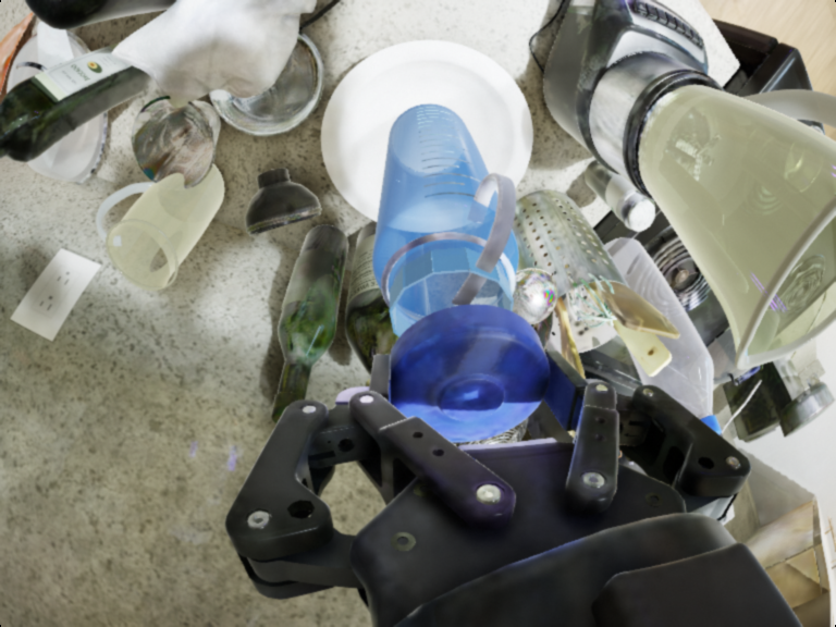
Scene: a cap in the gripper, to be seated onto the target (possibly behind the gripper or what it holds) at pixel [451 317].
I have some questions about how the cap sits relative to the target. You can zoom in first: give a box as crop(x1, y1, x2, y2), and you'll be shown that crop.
crop(320, 220, 580, 480)
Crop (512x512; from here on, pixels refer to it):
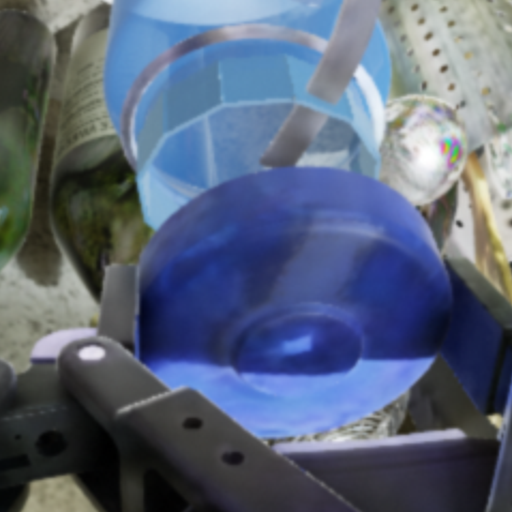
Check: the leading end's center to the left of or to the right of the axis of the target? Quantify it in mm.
4.1 mm right
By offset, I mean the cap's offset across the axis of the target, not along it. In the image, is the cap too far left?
No
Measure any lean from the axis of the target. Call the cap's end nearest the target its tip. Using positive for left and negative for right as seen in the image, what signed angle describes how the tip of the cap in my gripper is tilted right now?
3°
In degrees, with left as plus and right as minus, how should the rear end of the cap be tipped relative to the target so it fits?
+3°
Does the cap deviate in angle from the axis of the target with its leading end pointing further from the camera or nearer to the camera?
Further
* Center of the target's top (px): [259, 191]
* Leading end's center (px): [289, 287]
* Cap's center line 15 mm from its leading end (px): [298, 331]
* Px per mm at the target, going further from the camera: 2.5
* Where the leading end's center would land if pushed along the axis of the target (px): [274, 187]
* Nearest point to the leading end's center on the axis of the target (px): [272, 292]
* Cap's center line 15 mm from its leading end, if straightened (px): [296, 341]
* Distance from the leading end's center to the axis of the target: 4.2 mm
